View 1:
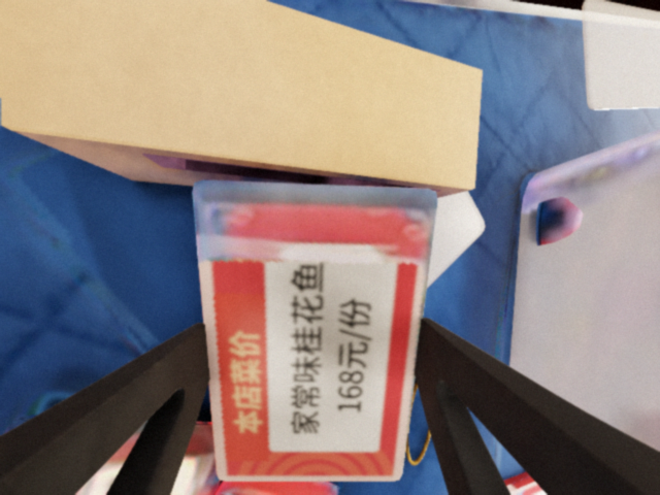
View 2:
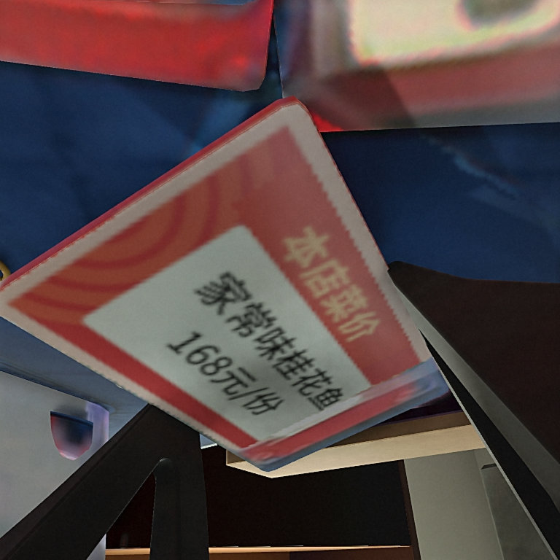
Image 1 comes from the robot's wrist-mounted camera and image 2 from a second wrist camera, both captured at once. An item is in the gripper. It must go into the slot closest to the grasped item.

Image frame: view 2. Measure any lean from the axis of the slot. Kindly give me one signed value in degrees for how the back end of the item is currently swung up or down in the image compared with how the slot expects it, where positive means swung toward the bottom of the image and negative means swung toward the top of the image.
-9°

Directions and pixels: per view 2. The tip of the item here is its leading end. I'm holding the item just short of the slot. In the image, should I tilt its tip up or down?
Up

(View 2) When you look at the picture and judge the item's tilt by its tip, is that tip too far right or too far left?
The tip is too far right.

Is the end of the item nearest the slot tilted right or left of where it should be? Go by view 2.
right

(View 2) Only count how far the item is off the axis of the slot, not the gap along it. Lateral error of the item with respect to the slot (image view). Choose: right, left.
Right

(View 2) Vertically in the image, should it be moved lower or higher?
Higher

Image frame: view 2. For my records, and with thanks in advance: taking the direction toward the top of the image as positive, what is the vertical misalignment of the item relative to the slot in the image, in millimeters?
-5.1 mm

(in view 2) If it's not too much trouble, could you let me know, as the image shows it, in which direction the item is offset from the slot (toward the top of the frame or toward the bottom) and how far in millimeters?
Toward the bottom of the frame, 5.1 mm

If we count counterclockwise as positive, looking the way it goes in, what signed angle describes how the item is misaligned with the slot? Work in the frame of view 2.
14°

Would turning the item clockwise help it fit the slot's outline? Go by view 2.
Yes.
